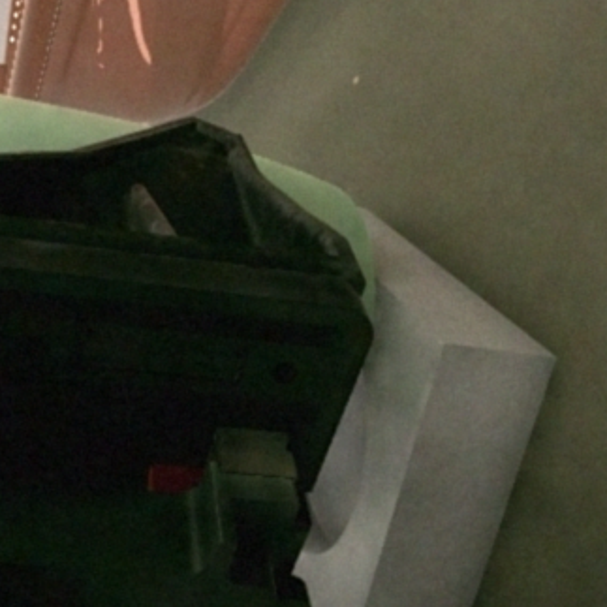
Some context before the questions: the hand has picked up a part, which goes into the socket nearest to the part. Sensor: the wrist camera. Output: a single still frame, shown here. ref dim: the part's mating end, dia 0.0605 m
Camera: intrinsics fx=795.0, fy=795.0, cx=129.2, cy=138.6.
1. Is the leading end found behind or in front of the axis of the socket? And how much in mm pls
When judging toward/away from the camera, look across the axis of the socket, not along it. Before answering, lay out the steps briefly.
Leading end at (318, 292), socket at (308, 418)
Gap along the axis ≈ 3.0 mm
Pushed straight in, it lands at (329, 293)
Its miss has a component of 13.8 px toward the viewer
Scale that way ≈ 1.68 px/mm
Offset = 13.8 / 1.68 = 8.2 mm
=> In front, 8.2 mm

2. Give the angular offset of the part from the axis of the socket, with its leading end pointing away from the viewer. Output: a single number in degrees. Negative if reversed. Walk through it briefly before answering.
Leading end at (318, 292)
10 mm back along its center line: (282, 289)
If it were straight, that would be at (281, 287)
The difference has a component of 1.1 px toward the viewer
At about 1.52 px/mm, that's 1.1 / 1.52 = 0.7 mm
Its tail end leans asin(0.7 / 10) = 4° that way, so its leading end points away from the viewer
=> 4
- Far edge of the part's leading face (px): (271, 294)
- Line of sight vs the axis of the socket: 66°
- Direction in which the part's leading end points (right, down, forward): [0.96, 0.13, 0.25]
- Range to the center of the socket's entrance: 22.1 cm
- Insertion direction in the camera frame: [0.97, 0.16, 0.17]
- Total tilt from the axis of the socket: 5°
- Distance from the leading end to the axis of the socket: 32.6 mm
